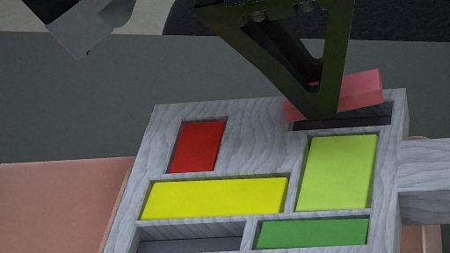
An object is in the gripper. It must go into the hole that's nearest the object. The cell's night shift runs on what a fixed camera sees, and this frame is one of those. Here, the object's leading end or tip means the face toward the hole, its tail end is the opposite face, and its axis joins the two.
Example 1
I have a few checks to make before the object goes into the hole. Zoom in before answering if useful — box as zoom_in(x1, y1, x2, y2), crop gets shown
zoom_in(270, 0, 450, 180)
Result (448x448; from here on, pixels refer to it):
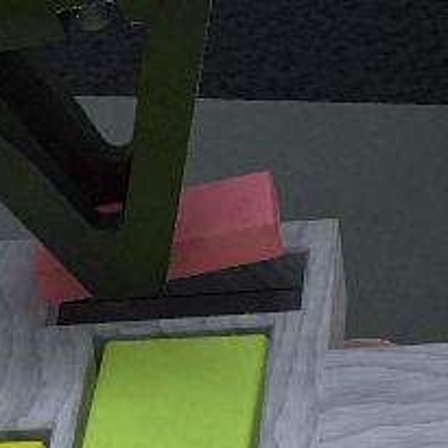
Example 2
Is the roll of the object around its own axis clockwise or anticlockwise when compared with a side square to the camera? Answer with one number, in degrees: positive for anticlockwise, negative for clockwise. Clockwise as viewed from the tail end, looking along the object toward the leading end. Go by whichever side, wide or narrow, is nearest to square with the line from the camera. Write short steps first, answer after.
Across its leading end, its midline runs from [44, 280] to [281, 230]
Square to the camera, that would run from [45, 287] to [280, 224]
So it's rolled about 6° clockwise
=> -6
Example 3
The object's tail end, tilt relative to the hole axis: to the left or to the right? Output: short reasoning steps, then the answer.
Leading end at [162, 255]
10 mm back along its center line: [149, 208]
If it were straight, that would be at [156, 206]
The difference has a component of 6.2 px to the left
At about 5.68 px/mm, that's 6.2 / 5.68 = 1.1 mm
Its tail end leans asin(1.1 / 10) = 6° that way, so its leading end points to the right
=> left
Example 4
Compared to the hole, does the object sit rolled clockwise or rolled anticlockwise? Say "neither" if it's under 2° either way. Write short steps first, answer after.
Across its leading end, its midline runs from [44, 280] to [281, 230]
Matched to the hole, that would run from [45, 274] to [281, 236]
So it's rolled about 6° anticlockwise
=> anticlockwise
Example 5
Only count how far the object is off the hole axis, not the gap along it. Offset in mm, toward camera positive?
-5.2 mm
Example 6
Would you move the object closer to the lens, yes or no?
Yes
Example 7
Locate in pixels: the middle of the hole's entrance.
[175, 286]
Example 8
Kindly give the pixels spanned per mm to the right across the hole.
5.7
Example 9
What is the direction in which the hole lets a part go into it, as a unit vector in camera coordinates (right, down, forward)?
[0.15, 0.86, 0.49]
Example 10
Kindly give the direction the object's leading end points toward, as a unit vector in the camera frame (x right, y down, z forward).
[0.26, 0.83, 0.49]
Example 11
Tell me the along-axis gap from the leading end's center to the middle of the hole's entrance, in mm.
3.5 mm
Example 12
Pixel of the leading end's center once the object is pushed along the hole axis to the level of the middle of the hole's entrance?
[165, 273]
